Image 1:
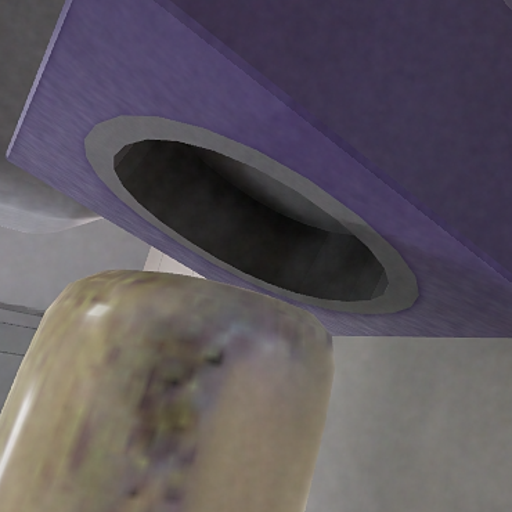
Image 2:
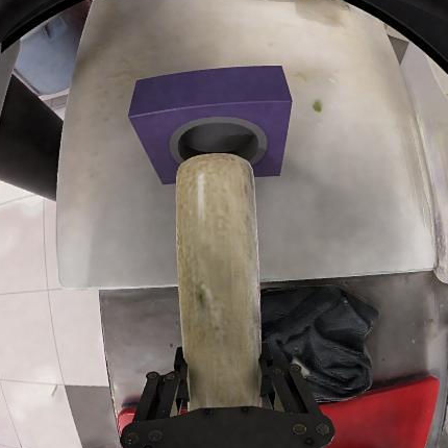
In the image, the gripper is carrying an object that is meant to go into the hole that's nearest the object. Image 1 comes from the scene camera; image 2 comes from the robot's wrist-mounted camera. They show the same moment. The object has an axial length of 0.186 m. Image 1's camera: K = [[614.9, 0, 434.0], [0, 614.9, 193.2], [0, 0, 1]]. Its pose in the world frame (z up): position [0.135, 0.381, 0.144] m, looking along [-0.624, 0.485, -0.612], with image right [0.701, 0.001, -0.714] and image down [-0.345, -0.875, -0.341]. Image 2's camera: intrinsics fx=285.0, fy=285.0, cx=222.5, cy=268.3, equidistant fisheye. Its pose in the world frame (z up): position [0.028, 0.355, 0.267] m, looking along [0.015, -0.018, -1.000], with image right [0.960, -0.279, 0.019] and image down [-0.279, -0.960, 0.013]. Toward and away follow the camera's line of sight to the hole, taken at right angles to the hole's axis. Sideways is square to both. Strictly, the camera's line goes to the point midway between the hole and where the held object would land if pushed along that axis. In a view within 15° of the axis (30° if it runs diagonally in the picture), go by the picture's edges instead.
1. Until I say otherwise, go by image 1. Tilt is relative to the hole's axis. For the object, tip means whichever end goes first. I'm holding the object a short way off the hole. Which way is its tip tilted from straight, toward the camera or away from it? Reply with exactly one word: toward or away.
toward

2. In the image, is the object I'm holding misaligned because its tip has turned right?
No

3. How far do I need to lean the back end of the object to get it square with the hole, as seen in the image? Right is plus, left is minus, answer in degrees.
-14°
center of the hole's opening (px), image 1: [249, 232]
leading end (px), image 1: [212, 290]
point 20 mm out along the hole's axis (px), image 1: [182, 344]
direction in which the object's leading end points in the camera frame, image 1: [0.18, -0.93, 0.33]
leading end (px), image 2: [214, 161]
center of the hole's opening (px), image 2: [218, 147]
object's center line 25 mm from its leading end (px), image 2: [216, 201]
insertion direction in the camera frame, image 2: [-0.04, -0.96, 0.26]
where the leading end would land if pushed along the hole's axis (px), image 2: [214, 148]
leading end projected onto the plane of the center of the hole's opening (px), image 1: [245, 235]
